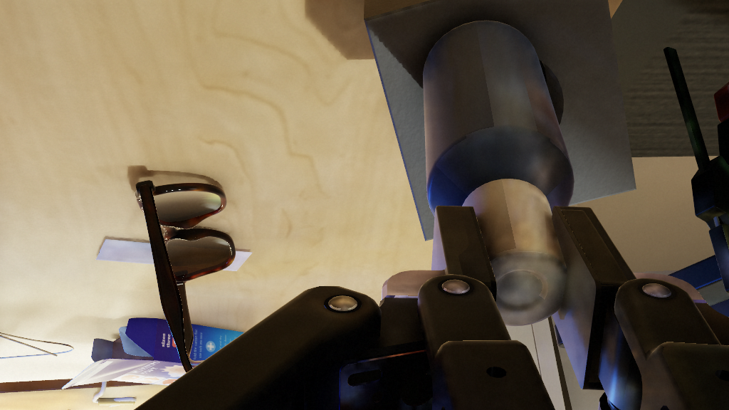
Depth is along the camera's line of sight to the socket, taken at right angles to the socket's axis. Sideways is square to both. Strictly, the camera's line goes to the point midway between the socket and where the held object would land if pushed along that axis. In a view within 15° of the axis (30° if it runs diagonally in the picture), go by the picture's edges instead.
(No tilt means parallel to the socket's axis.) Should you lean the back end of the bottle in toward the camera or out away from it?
toward
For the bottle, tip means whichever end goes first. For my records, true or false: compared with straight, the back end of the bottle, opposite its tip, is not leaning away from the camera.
False
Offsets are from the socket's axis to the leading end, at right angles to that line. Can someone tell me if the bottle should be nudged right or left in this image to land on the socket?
It should be nudged right.
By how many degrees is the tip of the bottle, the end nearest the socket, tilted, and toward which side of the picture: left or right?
6° to the right
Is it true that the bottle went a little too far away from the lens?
No
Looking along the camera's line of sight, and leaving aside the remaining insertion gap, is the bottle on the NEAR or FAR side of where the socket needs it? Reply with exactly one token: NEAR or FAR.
NEAR
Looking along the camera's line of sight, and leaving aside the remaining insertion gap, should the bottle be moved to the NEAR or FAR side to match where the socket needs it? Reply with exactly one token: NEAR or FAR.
FAR
